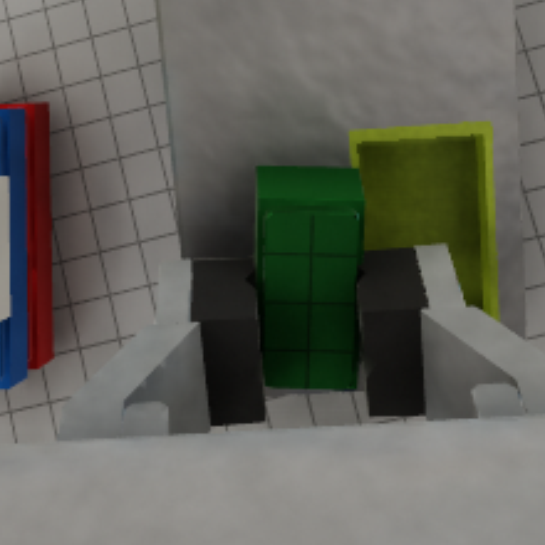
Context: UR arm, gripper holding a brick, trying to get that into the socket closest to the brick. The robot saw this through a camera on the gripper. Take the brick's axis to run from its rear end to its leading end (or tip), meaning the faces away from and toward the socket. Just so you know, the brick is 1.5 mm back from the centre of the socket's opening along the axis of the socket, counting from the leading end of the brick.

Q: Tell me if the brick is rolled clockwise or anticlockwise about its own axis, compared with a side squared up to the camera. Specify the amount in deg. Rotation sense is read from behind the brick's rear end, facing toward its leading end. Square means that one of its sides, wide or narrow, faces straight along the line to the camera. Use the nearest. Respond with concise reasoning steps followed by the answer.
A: Across its leading end, its midline runs from (254, 257) to (355, 260)
Square to the camera, that would run from (254, 263) to (355, 254)
So it's rolled about 7° clockwise
Answer: Clockwise, 7°
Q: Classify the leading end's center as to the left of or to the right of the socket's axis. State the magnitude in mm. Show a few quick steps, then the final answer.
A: Leading end at (304, 258), socket at (426, 241)
Gap along the axis ≈ 1.5 mm
Pushed straight in, it lands at (304, 253)
Its miss has a component of 122.1 px to the left
Scale that way ≈ 6.39 px/mm
Offset = 122.1 / 6.39 = 19.1 mm
Answer: Left, 19.1 mm
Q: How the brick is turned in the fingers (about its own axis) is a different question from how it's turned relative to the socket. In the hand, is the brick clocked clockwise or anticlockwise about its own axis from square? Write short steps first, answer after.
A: Across its leading end, its midline runs from (254, 257) to (355, 260)
Square in the fingers, that would run from (254, 262) to (355, 255)
So it's rolled about 6° clockwise
Answer: Clockwise
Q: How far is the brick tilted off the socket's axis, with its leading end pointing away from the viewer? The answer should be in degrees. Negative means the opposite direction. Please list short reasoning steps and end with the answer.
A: If it were straight, the brick would be seen about 33° from end-on
It's seen about 32° from end-on
Its rear end leans 33 - 32 = 1° toward the viewer, so its leading end points away from the viewer
Answer: 1
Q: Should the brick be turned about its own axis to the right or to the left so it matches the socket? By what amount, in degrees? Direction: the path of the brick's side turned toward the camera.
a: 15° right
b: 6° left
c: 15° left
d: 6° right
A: b
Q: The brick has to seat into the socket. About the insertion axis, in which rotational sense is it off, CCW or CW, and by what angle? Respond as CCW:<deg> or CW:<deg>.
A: CW:6
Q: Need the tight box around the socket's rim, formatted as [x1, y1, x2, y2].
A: [357, 134, 492, 343]
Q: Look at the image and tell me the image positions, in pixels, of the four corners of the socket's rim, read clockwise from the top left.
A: (357, 142), (484, 134), (492, 336), (370, 343)
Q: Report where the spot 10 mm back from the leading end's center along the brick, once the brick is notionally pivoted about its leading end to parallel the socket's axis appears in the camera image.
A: (309, 297)
